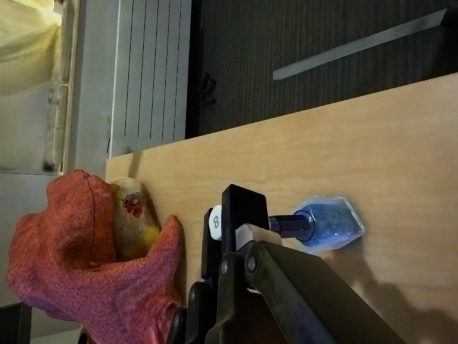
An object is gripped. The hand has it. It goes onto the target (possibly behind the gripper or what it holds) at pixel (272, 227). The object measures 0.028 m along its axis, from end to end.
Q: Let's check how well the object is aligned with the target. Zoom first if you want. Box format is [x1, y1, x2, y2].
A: [190, 160, 310, 280]
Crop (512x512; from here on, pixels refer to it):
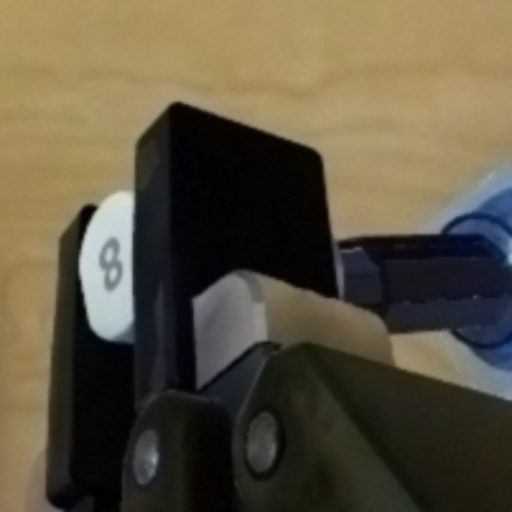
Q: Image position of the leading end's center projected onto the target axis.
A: (308, 290)
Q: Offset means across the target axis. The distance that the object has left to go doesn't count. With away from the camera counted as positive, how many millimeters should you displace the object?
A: -1.5 mm
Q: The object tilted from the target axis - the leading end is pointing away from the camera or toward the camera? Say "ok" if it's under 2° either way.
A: toward
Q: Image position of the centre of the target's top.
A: (353, 287)
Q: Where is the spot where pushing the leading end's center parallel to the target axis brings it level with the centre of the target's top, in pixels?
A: (344, 281)
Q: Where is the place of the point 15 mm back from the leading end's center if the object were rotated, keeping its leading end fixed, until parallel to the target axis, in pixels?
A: (205, 289)
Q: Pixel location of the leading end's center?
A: (299, 284)
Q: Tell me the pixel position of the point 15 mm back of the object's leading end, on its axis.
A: (201, 273)
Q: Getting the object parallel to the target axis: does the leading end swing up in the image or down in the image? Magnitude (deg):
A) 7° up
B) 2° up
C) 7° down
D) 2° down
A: A
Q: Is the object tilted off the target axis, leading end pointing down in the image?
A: yes
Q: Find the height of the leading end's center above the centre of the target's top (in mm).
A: 7.9
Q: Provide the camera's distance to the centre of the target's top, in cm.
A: 16.1 cm
